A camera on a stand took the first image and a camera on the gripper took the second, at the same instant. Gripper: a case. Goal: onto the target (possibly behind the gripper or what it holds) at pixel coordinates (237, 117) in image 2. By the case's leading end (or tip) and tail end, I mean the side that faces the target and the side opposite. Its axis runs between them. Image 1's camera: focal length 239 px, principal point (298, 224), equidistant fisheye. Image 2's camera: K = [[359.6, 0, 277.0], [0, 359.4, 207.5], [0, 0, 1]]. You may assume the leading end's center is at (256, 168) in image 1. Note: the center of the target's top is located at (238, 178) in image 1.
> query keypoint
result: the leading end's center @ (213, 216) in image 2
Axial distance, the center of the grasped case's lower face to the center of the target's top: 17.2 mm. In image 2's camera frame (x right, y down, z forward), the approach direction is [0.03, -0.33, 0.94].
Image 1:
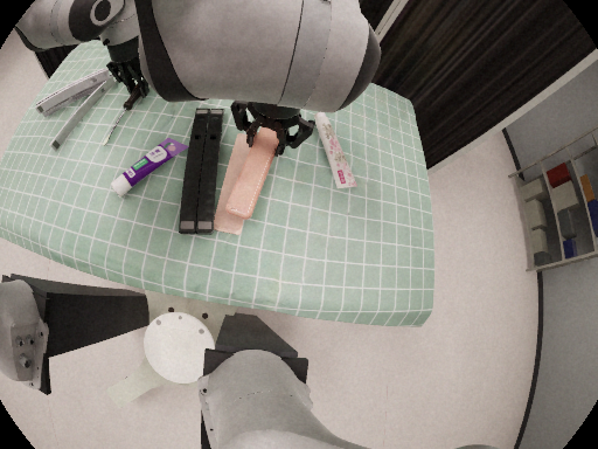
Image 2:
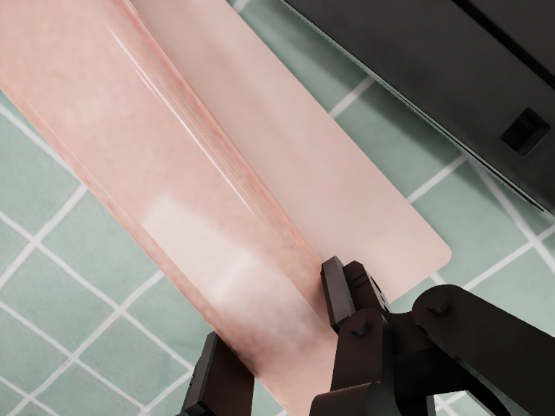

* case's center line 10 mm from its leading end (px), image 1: (256, 166)
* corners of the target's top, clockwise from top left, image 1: (237, 132), (262, 137), (240, 235), (211, 229)
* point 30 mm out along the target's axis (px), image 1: (239, 170)
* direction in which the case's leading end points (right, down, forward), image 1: [-0.24, 0.27, 0.93]
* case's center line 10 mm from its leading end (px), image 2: (208, 226)
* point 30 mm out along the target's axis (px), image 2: (223, 127)
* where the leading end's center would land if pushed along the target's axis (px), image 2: (222, 201)
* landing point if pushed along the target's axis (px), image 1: (255, 173)
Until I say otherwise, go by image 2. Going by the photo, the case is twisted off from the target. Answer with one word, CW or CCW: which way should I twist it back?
CCW
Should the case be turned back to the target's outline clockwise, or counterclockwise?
counterclockwise
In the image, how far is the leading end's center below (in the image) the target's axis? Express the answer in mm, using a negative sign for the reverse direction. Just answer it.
33
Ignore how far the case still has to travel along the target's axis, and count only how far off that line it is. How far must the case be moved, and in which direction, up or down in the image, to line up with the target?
33 mm up
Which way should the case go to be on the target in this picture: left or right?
right
